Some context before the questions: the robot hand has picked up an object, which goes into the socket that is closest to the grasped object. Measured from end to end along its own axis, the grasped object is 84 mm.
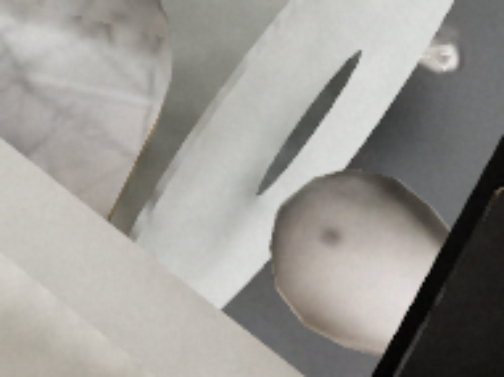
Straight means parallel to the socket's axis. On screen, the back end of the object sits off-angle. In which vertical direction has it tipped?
Up

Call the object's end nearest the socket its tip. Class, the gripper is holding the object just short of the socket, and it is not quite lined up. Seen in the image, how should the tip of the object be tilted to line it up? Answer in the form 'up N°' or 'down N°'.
up 3°

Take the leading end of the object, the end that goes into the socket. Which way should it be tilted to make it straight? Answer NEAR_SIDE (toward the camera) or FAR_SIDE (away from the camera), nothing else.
NEAR_SIDE

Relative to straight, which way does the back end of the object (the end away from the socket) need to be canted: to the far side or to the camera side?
Far side

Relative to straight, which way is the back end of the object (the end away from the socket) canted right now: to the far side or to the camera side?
Camera side

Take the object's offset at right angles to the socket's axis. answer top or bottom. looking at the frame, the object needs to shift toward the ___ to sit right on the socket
top
